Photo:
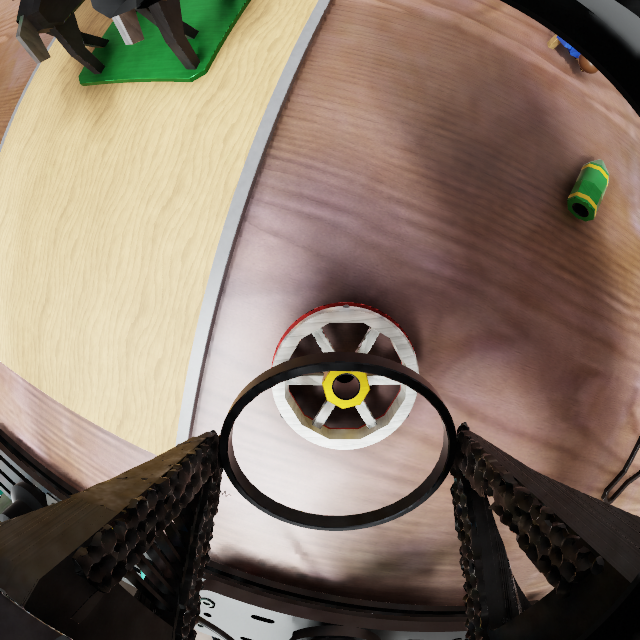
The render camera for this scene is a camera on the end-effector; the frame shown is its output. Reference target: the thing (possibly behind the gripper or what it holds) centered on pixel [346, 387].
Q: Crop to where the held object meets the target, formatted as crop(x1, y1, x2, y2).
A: crop(170, 280, 470, 580)
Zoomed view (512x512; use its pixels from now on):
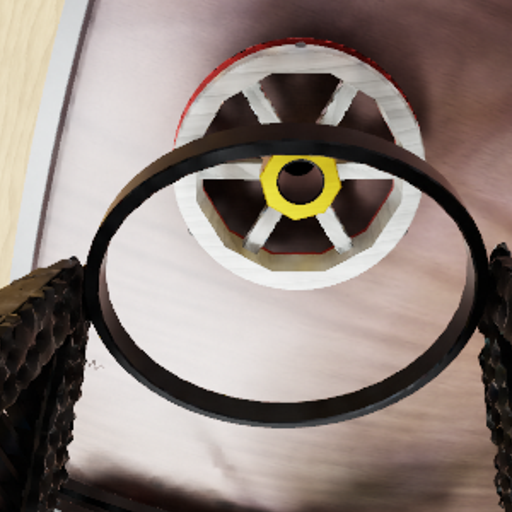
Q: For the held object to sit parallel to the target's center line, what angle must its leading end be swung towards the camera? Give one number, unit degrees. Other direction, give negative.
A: -15
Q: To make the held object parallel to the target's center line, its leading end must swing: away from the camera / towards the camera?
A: away
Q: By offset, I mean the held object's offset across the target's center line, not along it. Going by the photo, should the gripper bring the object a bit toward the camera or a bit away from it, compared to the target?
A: A bit toward the camera, 9.7 mm.
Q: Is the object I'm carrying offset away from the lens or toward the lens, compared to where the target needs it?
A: It's offset away from the lens.
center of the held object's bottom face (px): (287, 297)
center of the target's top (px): (301, 183)
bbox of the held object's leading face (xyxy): [93, 122, 479, 407]
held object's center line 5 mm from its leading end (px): (287, 316)
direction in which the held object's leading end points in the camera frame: [0.03, -0.34, 0.94]
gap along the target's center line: 39.8 mm
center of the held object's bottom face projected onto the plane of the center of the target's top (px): (285, 220)
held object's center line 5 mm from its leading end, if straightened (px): (287, 311)
